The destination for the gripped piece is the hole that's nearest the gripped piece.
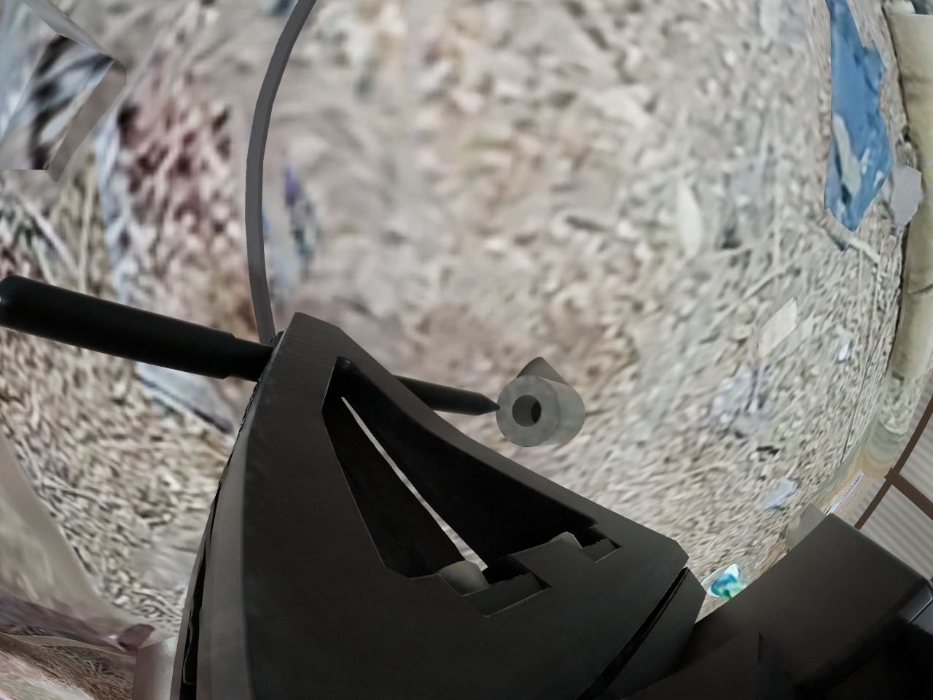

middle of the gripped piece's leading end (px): (500, 407)
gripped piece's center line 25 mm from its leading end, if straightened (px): (458, 403)

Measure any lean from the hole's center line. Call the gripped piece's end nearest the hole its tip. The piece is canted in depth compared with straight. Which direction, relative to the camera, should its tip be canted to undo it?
Away from the camera

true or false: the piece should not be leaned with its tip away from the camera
false
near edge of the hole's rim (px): (541, 412)
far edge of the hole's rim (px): (512, 409)
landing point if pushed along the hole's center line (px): (526, 410)
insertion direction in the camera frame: [0.55, 0.18, 0.82]
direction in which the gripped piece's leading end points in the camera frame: [0.61, 0.20, 0.76]
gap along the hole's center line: 20.6 mm

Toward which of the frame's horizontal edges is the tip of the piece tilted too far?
Toward the bottom edge

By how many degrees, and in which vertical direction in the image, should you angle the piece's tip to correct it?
2° up
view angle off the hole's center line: 25°
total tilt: 5°
